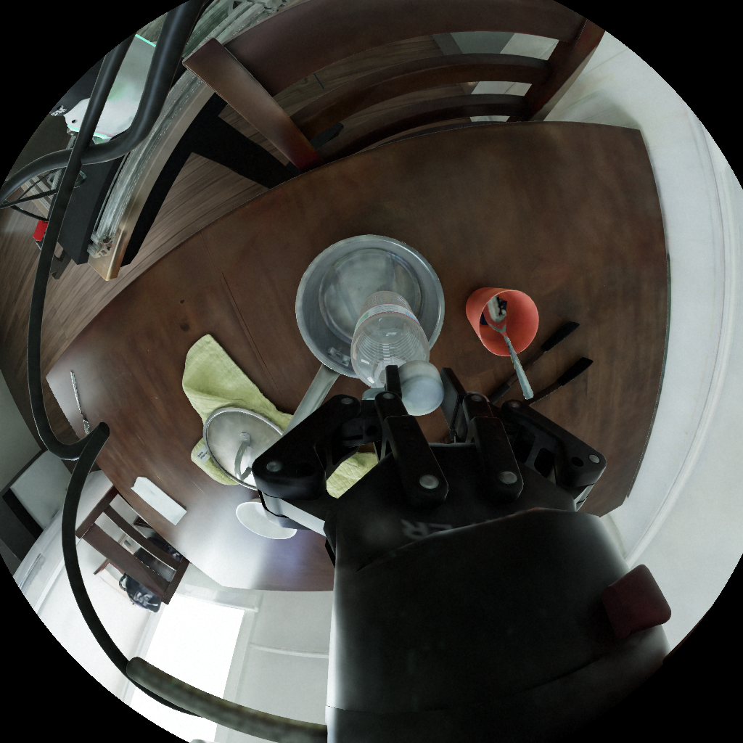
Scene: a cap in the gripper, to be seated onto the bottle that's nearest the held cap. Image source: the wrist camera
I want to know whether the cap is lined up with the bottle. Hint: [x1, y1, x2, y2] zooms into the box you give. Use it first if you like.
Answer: [340, 310, 470, 440]
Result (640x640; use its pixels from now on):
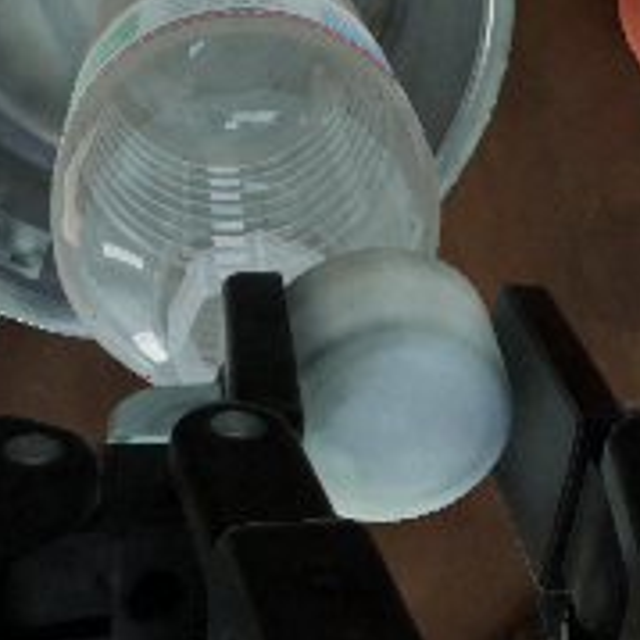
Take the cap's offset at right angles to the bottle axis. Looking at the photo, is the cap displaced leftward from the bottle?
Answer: No
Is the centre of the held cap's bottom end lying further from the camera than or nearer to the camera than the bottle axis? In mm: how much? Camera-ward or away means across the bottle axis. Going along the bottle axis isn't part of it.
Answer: 2 mm nearer
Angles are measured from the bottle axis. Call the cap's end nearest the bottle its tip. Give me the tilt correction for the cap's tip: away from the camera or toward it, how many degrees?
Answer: Away from the camera, 7°
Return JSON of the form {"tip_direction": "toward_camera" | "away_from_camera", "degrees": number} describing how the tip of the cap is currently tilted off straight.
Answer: {"tip_direction": "toward_camera", "degrees": 7}
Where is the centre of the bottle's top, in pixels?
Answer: [261, 352]
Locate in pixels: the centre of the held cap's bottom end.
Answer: [374, 350]
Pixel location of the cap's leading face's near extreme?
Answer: [356, 247]
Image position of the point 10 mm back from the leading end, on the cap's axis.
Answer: [384, 396]
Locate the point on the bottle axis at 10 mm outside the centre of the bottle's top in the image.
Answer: [265, 388]
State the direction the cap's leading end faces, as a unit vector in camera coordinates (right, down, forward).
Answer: [0.00, -0.52, 0.85]
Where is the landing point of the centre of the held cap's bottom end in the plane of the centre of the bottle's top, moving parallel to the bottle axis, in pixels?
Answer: [365, 317]
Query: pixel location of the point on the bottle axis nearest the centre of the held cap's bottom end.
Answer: [265, 385]
